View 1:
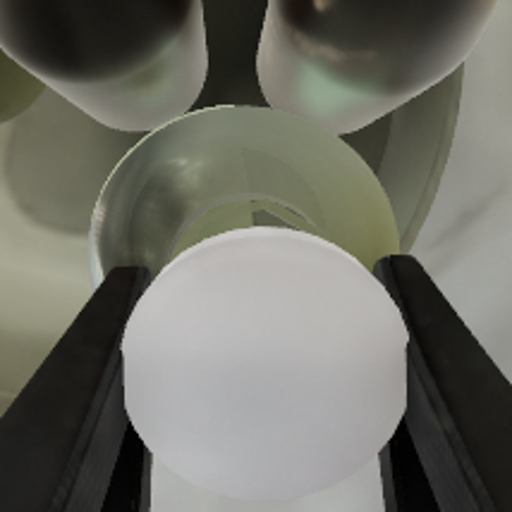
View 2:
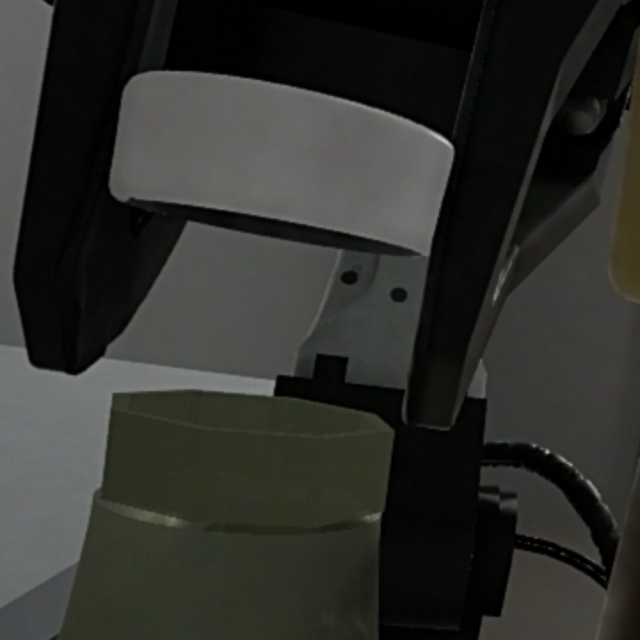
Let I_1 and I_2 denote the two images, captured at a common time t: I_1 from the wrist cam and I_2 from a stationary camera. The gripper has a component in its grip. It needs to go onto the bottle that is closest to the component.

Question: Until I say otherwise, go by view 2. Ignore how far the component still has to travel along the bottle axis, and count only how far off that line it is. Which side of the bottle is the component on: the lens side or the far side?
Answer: the far side

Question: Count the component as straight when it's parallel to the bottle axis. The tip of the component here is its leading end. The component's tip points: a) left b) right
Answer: a

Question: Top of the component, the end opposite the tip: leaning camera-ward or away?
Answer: Away

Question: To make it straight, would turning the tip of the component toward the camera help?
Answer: No

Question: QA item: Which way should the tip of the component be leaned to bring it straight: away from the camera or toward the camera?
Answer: The tip should be leaned 4° away from the camera.
